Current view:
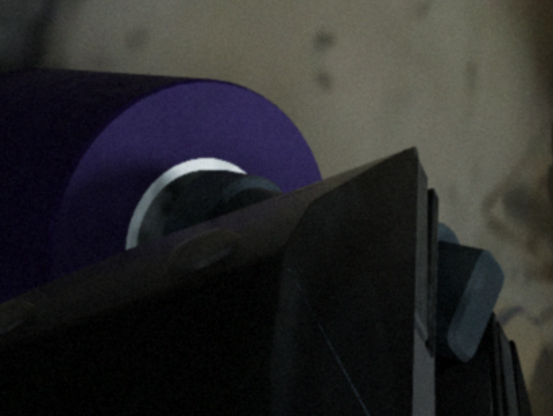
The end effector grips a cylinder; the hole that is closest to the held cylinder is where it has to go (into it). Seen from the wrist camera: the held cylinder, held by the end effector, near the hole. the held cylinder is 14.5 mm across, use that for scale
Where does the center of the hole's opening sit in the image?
[201, 243]
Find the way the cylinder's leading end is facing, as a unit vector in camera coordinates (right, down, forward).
[-0.79, -0.07, 0.61]
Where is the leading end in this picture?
[210, 242]
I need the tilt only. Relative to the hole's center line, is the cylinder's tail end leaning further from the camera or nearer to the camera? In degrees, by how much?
15° further
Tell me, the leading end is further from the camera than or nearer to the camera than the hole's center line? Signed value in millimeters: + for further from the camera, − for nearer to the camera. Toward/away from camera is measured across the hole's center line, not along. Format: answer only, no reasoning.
-3.3
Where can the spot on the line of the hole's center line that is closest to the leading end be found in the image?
[235, 252]
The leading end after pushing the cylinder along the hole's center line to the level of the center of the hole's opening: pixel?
[176, 233]
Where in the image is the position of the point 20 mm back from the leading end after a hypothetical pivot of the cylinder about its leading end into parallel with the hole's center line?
[334, 275]
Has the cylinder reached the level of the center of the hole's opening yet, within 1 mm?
No
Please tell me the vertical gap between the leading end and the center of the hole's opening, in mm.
6.5
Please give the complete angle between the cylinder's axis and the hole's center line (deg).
15
